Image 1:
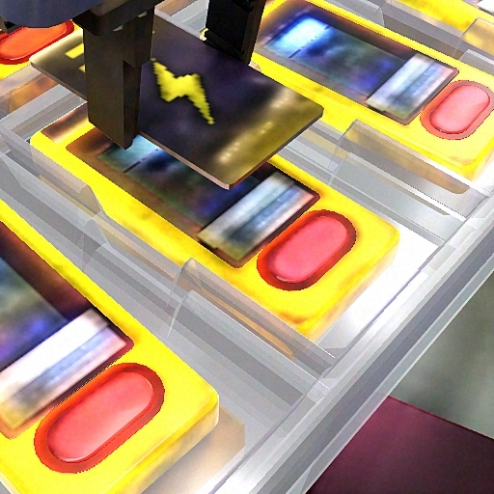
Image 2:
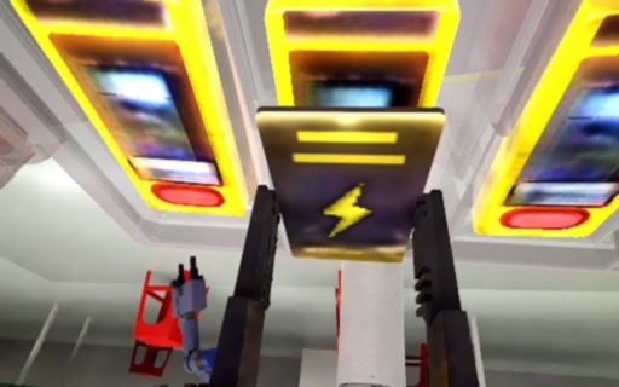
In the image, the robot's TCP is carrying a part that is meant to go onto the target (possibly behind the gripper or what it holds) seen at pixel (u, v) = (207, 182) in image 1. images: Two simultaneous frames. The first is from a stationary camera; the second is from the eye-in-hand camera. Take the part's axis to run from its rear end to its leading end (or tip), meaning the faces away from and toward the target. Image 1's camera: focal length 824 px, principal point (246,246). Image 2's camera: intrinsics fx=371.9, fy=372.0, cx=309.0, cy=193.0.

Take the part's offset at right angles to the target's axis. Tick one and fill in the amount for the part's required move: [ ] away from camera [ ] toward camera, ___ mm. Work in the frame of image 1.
Toward camera, 9.1 mm
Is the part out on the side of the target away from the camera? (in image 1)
Yes
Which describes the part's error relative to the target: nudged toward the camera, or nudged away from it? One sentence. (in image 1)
It's nudged away from the camera.
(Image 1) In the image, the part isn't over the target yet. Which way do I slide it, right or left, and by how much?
Right, 10.9 mm
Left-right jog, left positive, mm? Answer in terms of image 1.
-10.9 mm
